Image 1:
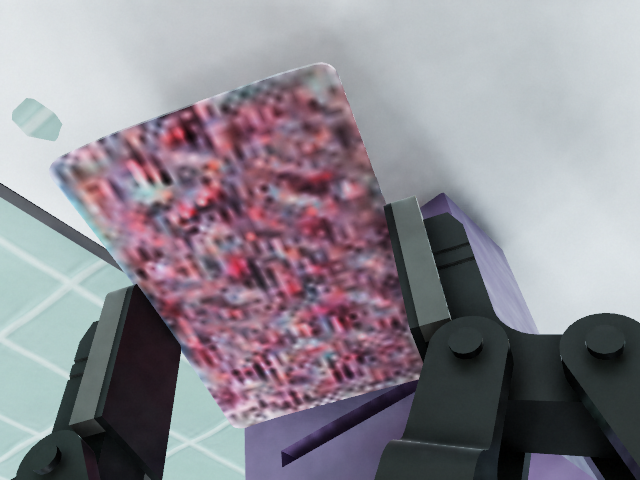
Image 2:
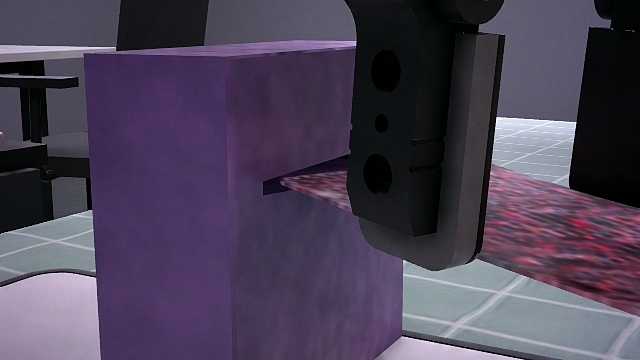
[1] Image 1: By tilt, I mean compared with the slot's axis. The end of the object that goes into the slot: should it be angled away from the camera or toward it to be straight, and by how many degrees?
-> Toward the camera, 11°

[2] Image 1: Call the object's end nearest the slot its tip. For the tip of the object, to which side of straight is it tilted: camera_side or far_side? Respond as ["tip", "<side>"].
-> ["tip", "far_side"]

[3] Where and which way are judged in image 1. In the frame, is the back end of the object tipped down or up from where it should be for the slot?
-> up

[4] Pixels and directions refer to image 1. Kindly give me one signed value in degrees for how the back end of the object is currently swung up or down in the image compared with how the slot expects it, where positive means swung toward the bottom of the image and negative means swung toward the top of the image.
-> -20°

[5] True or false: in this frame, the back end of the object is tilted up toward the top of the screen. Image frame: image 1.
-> True

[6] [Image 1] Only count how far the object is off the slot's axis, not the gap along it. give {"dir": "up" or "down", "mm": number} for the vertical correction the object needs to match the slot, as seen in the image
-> {"dir": "up", "mm": 0.7}

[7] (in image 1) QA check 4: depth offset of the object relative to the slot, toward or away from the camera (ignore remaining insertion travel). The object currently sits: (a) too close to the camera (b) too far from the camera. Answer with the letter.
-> a
